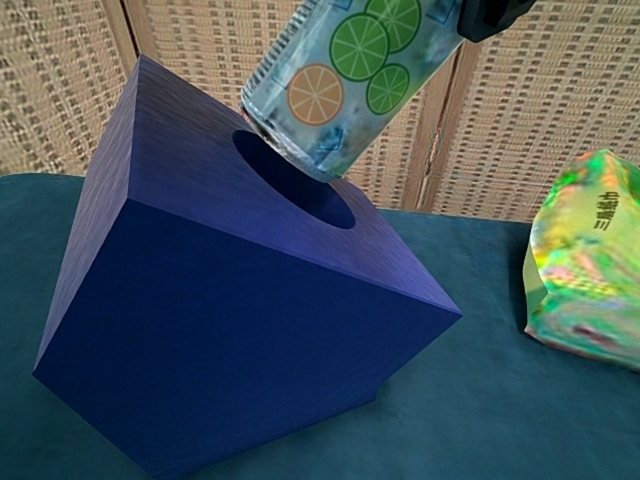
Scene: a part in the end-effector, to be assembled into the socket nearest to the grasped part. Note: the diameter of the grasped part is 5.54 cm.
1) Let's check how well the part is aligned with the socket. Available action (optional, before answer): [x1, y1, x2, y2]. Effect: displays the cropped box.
[100, 0, 450, 350]
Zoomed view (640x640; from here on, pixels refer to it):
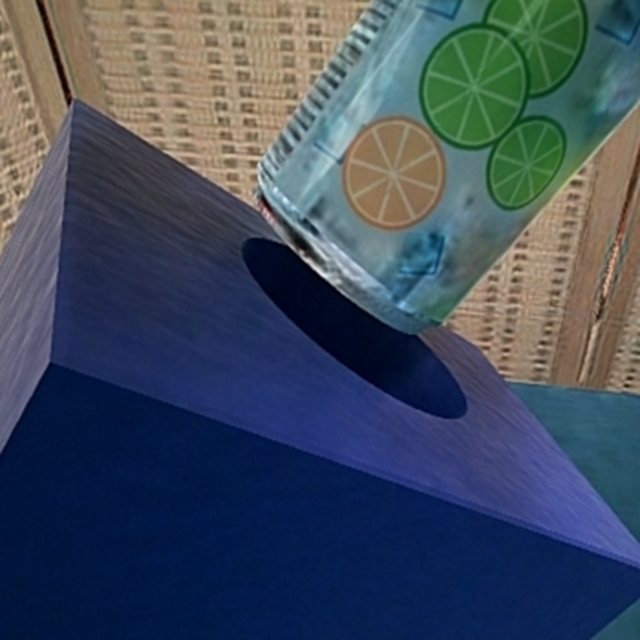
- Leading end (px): (340, 266)
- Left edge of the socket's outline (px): (248, 238)
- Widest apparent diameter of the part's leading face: 217 px
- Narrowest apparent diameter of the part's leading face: 36 px
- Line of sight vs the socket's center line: 76°
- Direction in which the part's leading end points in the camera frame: [-0.65, 0.69, 0.31]
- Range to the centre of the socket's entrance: 13.4 cm
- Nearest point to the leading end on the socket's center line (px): (371, 314)
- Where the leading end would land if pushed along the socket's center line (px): (333, 276)
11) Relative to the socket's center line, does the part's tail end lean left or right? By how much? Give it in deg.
Right, 3°
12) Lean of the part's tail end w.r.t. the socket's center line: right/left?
Right
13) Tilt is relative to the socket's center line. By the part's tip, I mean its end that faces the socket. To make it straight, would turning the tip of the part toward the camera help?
No
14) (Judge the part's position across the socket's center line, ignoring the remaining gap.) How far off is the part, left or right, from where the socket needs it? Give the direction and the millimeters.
11.9 mm left
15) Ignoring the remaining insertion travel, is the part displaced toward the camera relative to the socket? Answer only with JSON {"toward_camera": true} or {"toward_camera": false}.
{"toward_camera": false}
